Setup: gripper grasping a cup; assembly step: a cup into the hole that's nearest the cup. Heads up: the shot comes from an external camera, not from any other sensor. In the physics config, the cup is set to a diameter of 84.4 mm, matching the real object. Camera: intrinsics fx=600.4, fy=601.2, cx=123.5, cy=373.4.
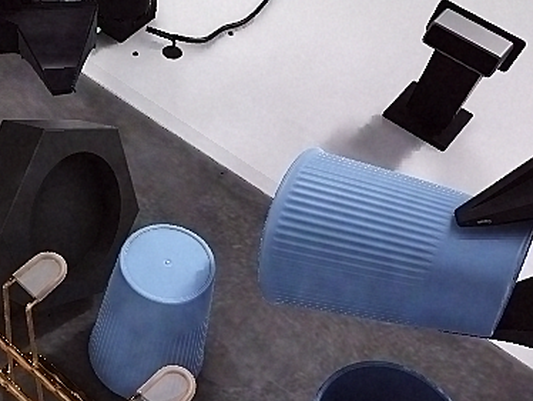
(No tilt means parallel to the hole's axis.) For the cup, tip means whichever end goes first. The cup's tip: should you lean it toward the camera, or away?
away

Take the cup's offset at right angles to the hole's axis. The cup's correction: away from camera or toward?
Toward the camera.

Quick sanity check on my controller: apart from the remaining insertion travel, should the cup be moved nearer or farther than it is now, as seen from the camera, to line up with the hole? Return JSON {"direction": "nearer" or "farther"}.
{"direction": "nearer"}

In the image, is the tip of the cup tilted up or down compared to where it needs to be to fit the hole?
down

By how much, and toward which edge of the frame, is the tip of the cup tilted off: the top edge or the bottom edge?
2° toward the bottom edge

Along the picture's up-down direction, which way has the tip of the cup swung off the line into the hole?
Downward

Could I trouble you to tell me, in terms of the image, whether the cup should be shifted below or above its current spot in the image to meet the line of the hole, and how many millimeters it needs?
Below, 30.1 mm

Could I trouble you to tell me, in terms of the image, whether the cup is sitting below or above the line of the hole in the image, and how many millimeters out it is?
Above, 30.1 mm
